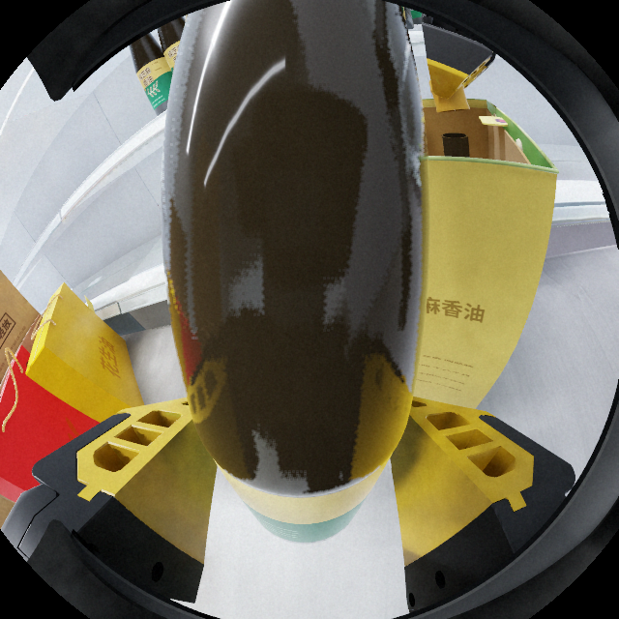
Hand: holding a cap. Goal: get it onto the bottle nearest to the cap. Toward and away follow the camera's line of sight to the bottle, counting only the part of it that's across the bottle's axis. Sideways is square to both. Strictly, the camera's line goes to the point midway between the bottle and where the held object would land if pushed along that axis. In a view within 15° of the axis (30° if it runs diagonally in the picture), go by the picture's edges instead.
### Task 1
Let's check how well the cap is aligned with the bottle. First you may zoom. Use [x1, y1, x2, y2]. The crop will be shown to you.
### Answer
[410, 70, 510, 170]
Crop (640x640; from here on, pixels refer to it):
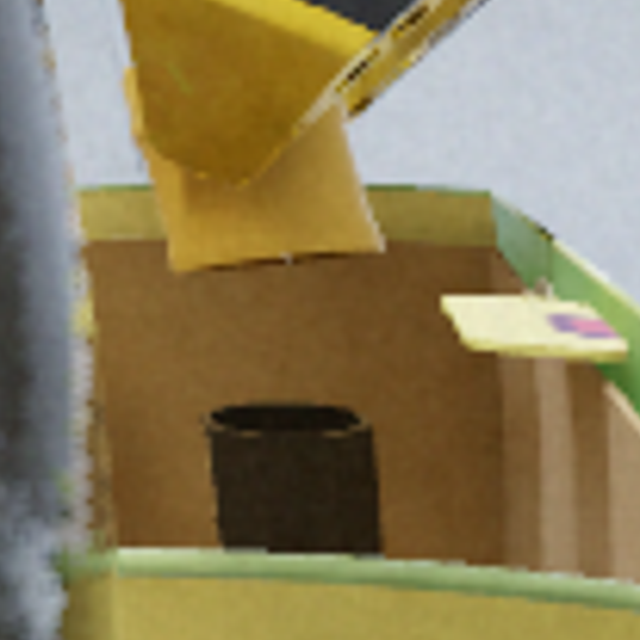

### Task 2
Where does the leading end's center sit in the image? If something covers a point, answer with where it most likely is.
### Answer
(278, 260)

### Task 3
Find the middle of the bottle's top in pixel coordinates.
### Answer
(285, 418)

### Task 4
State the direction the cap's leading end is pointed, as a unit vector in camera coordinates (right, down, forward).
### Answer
[0.33, 0.78, 0.53]

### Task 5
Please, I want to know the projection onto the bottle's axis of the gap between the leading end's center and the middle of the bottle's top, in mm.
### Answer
25.3

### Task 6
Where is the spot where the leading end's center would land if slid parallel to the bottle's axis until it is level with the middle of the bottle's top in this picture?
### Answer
(299, 412)

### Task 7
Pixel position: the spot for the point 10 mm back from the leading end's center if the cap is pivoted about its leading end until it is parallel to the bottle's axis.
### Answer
(268, 200)

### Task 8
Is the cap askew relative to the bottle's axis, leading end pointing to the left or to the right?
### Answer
Right

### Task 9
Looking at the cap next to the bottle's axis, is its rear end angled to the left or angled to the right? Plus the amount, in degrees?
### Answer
6° left

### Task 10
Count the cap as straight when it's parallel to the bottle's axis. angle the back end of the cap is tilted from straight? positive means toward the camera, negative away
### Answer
-10°

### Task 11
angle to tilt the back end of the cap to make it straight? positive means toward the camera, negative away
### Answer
+10°

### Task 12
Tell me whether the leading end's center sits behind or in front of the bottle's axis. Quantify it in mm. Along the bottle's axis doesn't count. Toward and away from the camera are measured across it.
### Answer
Hard to tell from this view: probably between 0.0 mm and 19.0 mm behind. I'd look again from closer, or from another side.
